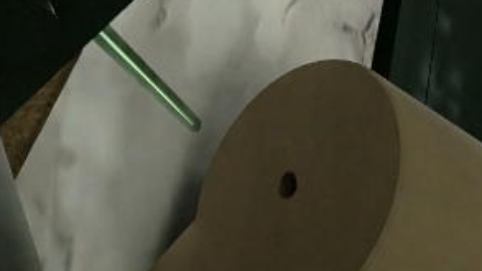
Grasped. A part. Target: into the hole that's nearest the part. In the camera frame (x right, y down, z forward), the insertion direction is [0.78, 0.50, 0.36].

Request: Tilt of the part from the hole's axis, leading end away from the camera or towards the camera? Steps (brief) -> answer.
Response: If it were straight, the part would be seen about 58° from end-on
It's seen about 67° from end-on
Its rear end leans 67 - 58 = 9° away from the camera, so its leading end points towards the camera
Answer: Towards
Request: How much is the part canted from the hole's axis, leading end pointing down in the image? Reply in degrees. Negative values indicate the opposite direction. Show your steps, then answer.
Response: Leading end at (199, 129)
10 mm back along its center line: (156, 89)
If it were straight, that would be at (152, 102)
The difference has a component of 13.7 px up in the image
At about 6.25 px/mm, that's 13.7 / 6.25 = 2.2 mm
Its rear end leans asin(2.2 / 10) = 13° that way, so its leading end points down in the image
Answer: +13
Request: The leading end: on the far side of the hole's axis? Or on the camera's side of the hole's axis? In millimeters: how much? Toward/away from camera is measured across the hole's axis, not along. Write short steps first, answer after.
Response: Leading end at (199, 129), hole at (287, 185)
Gap along the axis ≈ 15.2 mm
Pushed straight in, it lands at (266, 167)
Its miss has a component of 27.6 px away from the camera
Scale that way ≈ 3.8 px/mm
Offset = 27.6 / 3.8 = 7.3 mm
Answer: Far side, 7.3 mm
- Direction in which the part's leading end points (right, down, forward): [0.71, 0.68, 0.18]
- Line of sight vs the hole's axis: 52°
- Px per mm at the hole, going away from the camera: 4.0
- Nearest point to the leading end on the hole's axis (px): (218, 146)
